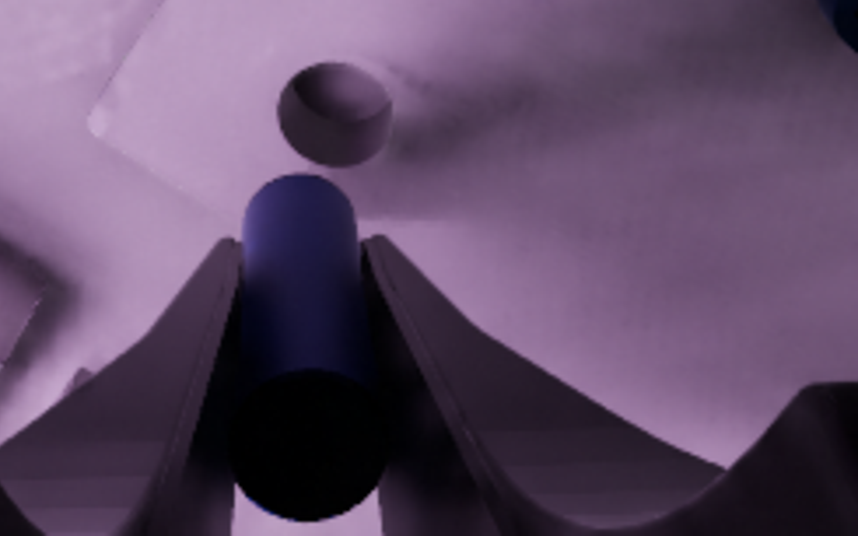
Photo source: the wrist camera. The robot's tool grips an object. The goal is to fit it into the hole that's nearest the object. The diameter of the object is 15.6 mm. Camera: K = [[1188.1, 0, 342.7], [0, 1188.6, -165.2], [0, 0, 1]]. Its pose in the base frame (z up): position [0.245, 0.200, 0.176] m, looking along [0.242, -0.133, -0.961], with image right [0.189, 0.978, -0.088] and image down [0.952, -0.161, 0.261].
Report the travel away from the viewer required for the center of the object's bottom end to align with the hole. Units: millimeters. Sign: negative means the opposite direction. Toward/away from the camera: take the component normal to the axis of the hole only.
-9.2
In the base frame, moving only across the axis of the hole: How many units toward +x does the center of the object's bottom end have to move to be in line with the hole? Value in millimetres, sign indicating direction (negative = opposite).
-7.9
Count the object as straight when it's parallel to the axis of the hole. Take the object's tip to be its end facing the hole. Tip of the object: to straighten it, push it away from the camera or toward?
Toward
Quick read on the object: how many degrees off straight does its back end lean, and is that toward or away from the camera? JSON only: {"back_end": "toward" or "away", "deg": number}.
{"back_end": "toward", "deg": 10.7}
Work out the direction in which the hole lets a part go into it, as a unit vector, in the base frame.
[0.00, 0.00, -1.00]
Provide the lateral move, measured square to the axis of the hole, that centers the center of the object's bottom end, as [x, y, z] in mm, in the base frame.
[-7.9, 5.1, 0.0]
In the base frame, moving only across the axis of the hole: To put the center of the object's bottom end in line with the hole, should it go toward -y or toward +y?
+y
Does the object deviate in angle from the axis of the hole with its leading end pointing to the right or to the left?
left
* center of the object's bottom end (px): (299, 226)
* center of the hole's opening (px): (335, 115)
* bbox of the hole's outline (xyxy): [278, 62, 393, 166]
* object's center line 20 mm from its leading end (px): (302, 299)
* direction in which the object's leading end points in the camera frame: [-0.06, -0.10, 0.99]
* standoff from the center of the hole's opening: 15.2 mm
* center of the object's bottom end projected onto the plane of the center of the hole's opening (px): (311, 167)
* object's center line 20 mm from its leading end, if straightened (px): (278, 323)
